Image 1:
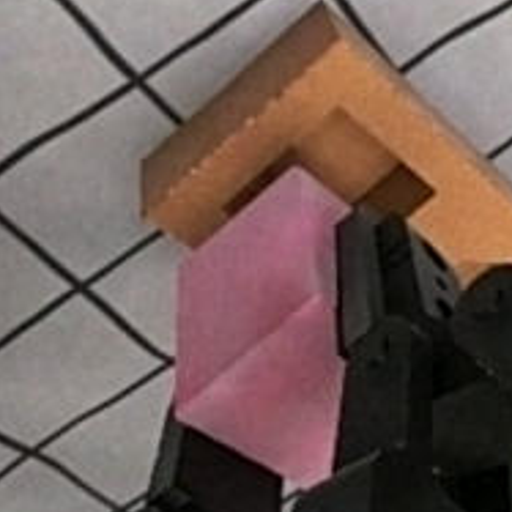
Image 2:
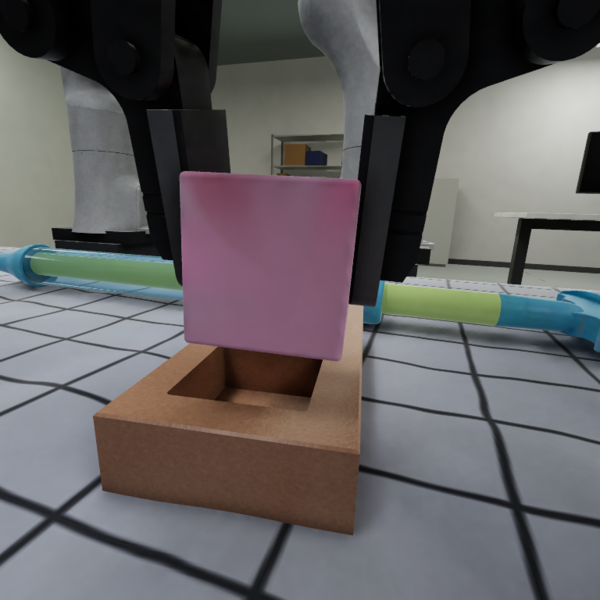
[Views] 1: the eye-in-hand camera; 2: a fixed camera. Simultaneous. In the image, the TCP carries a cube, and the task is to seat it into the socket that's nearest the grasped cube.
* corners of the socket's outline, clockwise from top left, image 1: (218, 208), (337, 103), (438, 192), (327, 285)
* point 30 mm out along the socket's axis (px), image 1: (365, 298)
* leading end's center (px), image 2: (279, 324)
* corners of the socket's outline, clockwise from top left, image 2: (165, 394), (223, 341), (325, 351), (307, 412)
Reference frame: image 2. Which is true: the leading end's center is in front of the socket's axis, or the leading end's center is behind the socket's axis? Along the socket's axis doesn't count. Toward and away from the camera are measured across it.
in front
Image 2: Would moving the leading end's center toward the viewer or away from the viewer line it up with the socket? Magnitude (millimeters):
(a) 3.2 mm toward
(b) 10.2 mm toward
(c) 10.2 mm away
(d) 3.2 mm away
c
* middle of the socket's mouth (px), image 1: (332, 200)
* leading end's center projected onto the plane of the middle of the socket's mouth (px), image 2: (277, 386)
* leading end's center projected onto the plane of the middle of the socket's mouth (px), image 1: (281, 204)
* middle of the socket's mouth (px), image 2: (257, 369)
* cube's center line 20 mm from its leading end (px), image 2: (282, 244)
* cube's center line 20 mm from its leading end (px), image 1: (308, 335)
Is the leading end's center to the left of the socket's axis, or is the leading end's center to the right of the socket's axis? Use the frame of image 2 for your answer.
right
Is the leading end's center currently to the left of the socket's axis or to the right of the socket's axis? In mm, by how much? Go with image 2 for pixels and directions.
5.8 mm right
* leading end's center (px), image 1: (294, 258)
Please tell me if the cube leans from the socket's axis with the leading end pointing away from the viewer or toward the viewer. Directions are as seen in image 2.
away
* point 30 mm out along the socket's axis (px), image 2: (257, 266)
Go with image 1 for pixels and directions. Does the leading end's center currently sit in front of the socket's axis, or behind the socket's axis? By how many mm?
3.3 mm in front
